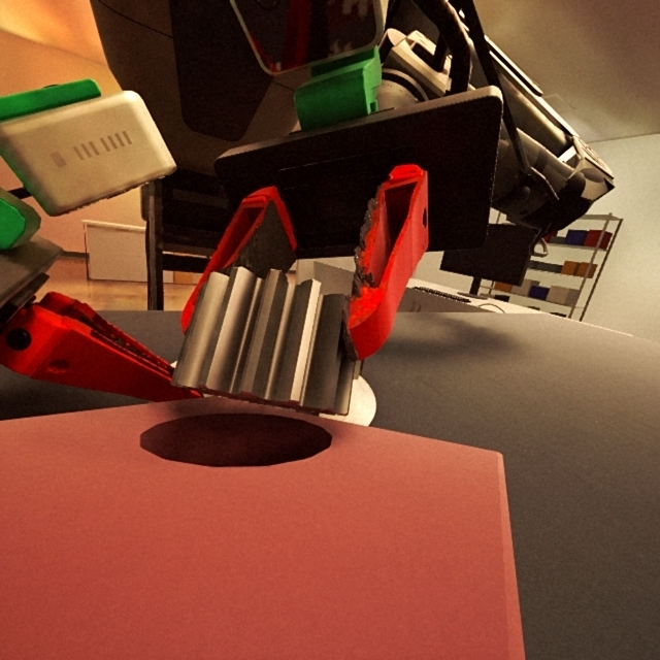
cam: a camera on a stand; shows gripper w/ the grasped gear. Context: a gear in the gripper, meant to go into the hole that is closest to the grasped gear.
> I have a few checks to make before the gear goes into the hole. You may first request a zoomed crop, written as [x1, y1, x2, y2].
[60, 230, 440, 610]
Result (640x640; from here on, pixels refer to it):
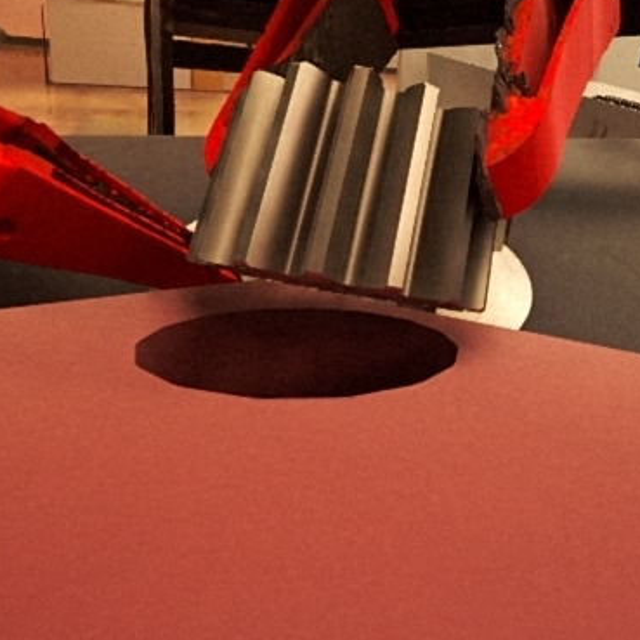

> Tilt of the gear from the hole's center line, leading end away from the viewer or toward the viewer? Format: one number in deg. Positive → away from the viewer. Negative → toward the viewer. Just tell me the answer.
-12.2

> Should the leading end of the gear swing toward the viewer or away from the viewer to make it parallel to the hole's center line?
away

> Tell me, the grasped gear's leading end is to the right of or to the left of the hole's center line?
right

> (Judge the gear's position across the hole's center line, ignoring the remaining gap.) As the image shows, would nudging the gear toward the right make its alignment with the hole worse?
Yes

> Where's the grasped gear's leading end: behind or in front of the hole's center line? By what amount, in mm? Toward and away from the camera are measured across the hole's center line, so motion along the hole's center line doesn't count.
2 mm in front

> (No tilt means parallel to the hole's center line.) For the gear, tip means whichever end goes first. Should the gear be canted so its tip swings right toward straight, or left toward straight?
Right

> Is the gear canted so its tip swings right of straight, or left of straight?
Left

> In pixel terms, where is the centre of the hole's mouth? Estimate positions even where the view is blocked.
[309, 340]

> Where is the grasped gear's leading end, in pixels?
[342, 289]

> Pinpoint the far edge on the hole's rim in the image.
[315, 307]

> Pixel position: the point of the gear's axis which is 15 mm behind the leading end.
[364, 191]

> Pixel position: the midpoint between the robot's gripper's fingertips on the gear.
[346, 216]

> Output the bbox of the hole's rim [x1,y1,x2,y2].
[134, 307, 458, 398]

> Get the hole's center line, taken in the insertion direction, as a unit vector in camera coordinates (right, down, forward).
[-0.08, 0.99, -0.07]

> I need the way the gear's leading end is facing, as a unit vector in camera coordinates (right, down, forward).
[-0.16, 0.94, -0.30]

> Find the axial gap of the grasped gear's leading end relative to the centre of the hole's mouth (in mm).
8

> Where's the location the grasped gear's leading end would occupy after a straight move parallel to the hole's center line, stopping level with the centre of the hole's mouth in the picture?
[337, 344]

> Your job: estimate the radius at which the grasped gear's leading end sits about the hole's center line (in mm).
4
